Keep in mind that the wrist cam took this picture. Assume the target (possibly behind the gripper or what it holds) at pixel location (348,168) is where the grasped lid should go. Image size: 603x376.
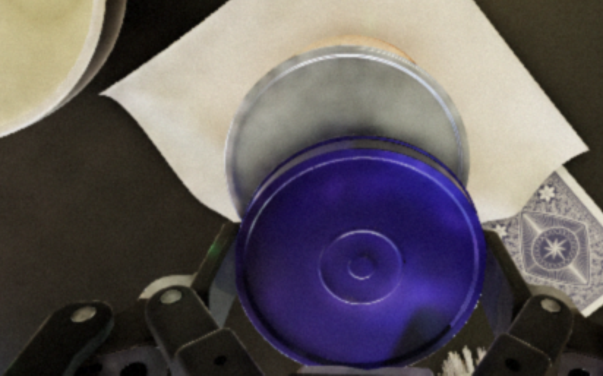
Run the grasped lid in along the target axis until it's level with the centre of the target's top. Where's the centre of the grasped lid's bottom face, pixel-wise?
(361, 247)

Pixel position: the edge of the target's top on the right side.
(471, 167)

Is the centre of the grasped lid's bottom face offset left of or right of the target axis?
Right

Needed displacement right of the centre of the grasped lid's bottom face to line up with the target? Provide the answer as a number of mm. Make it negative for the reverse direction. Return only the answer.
-4.8

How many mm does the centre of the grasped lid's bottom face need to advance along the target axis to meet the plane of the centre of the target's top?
1.0 mm

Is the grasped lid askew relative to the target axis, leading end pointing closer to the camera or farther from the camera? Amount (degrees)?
0°

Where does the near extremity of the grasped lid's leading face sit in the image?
(362, 133)

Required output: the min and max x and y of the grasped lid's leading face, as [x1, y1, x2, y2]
[239, 133, 480, 351]

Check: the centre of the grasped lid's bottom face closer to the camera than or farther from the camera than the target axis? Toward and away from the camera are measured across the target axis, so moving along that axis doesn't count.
Farther

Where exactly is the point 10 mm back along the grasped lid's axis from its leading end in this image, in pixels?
(361, 265)

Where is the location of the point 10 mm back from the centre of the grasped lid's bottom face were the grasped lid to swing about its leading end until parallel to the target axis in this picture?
(362, 265)

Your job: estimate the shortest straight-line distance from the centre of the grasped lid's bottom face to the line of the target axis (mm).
31.1
